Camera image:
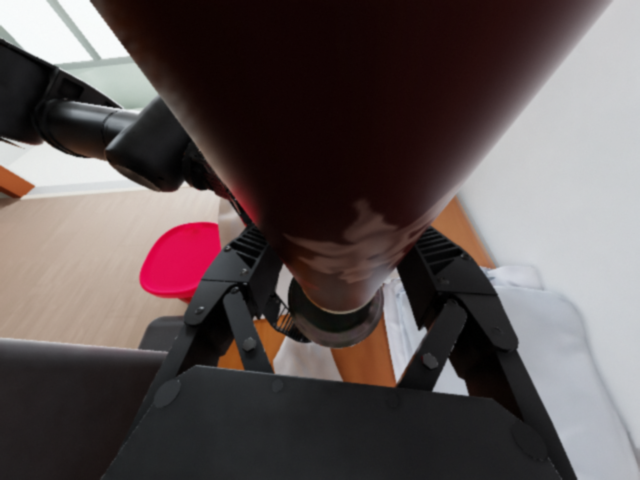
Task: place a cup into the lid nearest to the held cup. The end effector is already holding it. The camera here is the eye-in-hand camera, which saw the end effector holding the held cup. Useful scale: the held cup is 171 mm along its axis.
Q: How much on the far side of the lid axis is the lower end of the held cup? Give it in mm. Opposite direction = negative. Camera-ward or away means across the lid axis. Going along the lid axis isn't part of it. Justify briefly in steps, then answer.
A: Bottom at [338, 275], lid at [335, 291]
Gap along the axis ≈ 18.3 mm
Pushed straight in, it lands at [338, 283]
Its miss has a component of 8.6 px further from the camera
Scale that way ≈ 1.04 px/mm
Offset = 8.6 / 1.04 = 8.3 mm
Answer: 8.3

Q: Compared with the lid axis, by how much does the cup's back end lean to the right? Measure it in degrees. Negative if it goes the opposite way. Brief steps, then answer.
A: Bottom at [338, 275]
50 mm back along its center line: [339, 246]
If it were straight, that would be at [339, 245]
The difference has a component of 0.3 px to the left
At about 1.54 px/mm, that's 0.3 / 1.54 = 0.2 mm
Its back end leans asin(0.2 / 50) = 0° that way
Answer: 0

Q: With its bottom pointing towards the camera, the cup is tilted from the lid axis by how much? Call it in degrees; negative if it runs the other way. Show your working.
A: Bottom at [338, 275]
50 mm back along its center line: [339, 246]
If it were straight, that would be at [339, 245]
The difference has a component of 1.0 px nearer to the camera
At about 1.32 px/mm, that's 1.0 / 1.32 = 0.8 mm
Its back end leans asin(0.8 / 50) = 1° that way, so its bottom points further from the camera
Answer: -1
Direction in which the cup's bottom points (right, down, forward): [0.08, 0.53, 0.85]
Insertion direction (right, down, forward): [0.08, 0.54, 0.84]
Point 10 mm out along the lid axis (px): [335, 287]
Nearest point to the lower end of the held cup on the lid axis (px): [335, 284]
